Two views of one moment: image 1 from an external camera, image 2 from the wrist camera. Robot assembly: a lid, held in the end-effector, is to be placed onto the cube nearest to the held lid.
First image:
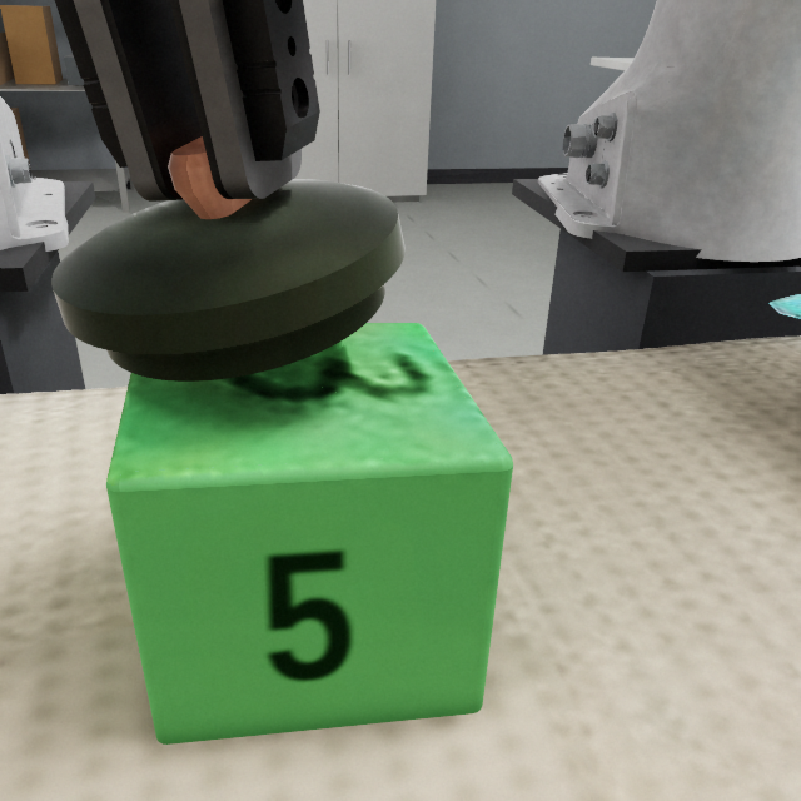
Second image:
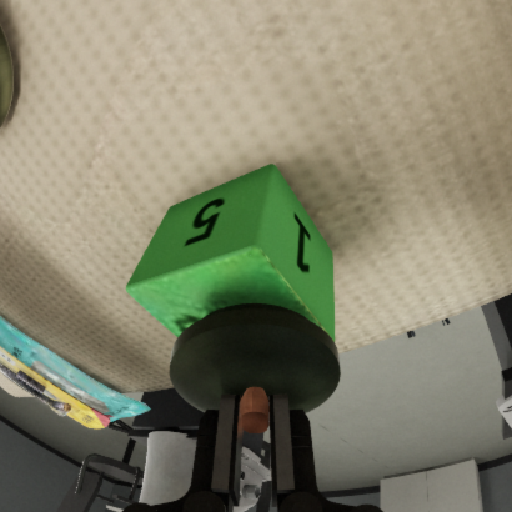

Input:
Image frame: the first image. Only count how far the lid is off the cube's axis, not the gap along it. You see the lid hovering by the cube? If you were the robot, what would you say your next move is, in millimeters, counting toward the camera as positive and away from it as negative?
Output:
+9 mm

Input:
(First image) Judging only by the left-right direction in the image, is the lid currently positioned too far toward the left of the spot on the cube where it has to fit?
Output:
Yes

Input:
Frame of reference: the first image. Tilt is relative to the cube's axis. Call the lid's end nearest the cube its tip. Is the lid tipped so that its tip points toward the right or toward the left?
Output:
Its tip points toward the right.

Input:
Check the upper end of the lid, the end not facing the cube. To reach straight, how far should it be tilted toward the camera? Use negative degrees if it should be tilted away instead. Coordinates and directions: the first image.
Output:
-3°

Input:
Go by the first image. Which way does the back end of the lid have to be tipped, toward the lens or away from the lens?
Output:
Away from the lens
